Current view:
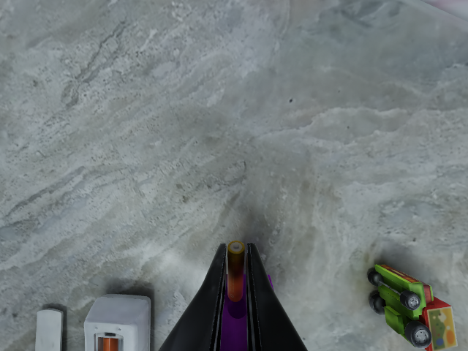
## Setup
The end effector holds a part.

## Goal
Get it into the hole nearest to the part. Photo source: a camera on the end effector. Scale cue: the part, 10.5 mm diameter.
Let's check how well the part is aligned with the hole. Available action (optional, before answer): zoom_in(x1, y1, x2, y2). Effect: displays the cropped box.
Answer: zoom_in(180, 231, 300, 351)
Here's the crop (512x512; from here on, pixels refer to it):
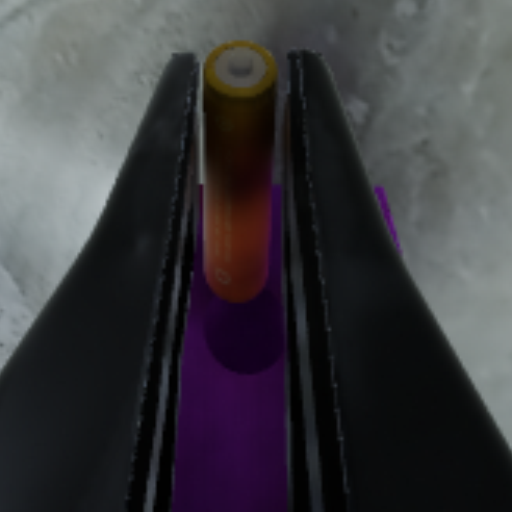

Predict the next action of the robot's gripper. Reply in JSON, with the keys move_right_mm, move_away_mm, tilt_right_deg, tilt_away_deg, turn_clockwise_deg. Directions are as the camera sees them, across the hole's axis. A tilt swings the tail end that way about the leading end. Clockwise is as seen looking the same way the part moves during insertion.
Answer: {"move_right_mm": 1.8, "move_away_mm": -6.6, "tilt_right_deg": 0, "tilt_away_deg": 7, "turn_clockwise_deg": 0}

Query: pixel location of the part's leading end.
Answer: (236, 270)

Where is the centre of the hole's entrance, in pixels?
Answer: (245, 325)

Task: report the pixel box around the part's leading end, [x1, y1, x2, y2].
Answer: [204, 236, 268, 306]

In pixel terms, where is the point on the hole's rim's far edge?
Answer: (246, 282)

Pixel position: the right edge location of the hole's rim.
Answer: (288, 328)

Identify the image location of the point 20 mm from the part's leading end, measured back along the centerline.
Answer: (238, 182)

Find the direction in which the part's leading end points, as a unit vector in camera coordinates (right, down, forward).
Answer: [-0.01, 0.94, 0.35]

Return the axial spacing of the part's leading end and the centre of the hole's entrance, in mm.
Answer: 2.3

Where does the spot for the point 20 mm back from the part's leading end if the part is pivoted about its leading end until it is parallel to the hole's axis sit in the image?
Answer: (239, 169)
